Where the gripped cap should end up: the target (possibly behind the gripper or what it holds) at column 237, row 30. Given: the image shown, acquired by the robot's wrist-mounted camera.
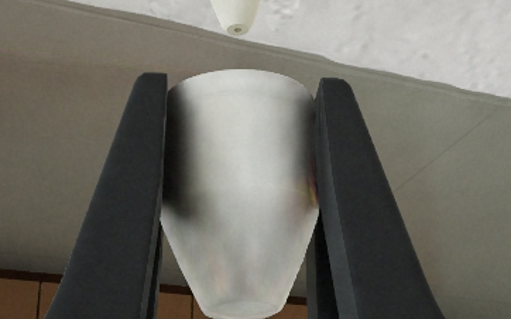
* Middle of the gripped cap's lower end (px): [237, 106]
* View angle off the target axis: 57°
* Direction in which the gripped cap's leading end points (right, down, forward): [-0.08, -0.85, 0.52]
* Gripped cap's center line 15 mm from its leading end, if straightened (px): [237, 220]
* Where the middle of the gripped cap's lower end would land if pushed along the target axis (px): [236, 39]
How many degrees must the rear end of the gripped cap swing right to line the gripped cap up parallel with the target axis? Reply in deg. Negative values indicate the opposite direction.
-1
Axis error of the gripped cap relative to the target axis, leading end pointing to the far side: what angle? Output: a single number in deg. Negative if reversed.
-1
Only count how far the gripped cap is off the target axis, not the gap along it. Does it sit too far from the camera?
Yes.
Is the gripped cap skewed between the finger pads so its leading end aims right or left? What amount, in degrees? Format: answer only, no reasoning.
2° left
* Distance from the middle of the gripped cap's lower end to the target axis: 2.4 mm
